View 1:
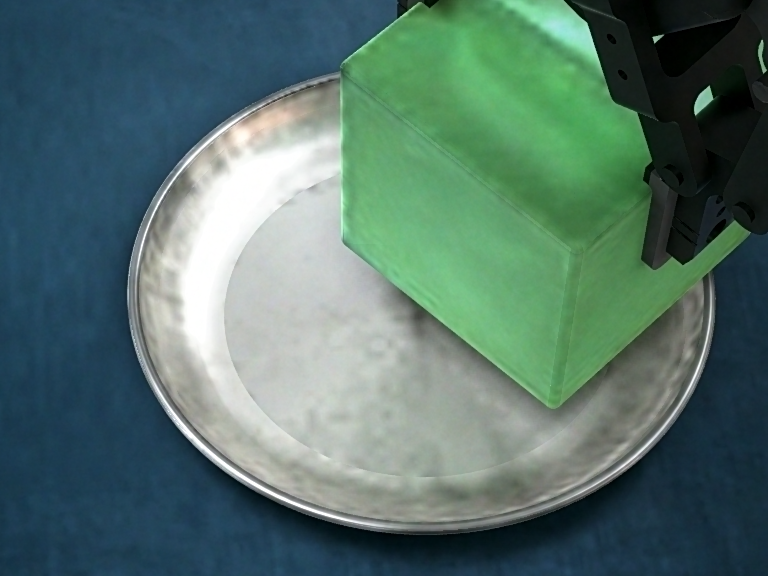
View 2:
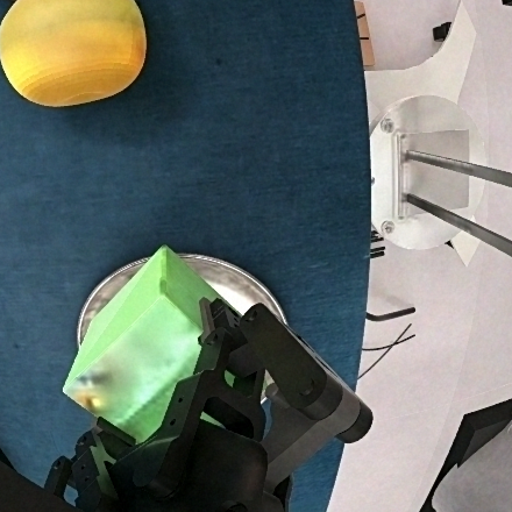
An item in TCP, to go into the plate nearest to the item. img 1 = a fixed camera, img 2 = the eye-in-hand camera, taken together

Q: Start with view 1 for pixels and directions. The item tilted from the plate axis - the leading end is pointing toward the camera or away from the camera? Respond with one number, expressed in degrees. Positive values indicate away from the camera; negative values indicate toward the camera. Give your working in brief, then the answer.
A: If it were straight, the item would be seen about 38° from end-on
It's seen about 31° from end-on
Its tail end leans 38 - 31 = 7° toward the camera, so its leading end points away from the camera
So: +7

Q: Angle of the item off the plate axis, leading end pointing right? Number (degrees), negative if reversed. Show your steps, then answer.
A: Leading end at x=545, y=238
50 mm back along its center line: x=561, y=122
If it were straight, that would be at x=559, y=98
The difference has a component of 3.6 px right
At about 4.56 px/mm, that's 3.6 / 4.56 = 0.8 mm
Its tail end leans asin(0.8 / 50) = 1° that way, so its leading end points left
So: -1

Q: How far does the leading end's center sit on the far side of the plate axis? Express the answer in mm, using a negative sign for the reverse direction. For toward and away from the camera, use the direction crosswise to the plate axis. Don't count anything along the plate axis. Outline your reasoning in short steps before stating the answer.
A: View 1: leading end at x=545, y=238, plate at x=421, y=280
View 2: leading end at x=168, y=320, plate at x=181, y=354
Let g be the gap along the axis, d the offset away from view 1's camera, and s the offset to the right in view 1
s ≈ 28.5 mm
In view 1 it looks 11.0 mm out along the axis: 0.6 g + 0.8 d - 0.03 s = 11.0
In view 2 it looks -11.0 mm across the axis (right is positive): -1.0 d - 0.05 s = -11.0
Solving: g = 7.0 mm, d = 9.6 mm
So: +9.6
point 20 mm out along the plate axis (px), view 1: x=423, y=228
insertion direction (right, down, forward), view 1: [-0.01, 0.60, 0.80]
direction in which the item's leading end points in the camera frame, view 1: [-0.02, 0.49, 0.87]
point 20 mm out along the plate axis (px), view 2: x=178, y=372
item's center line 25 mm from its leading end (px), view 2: x=168, y=342
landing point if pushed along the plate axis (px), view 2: x=169, y=314
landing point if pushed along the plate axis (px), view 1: x=544, y=256
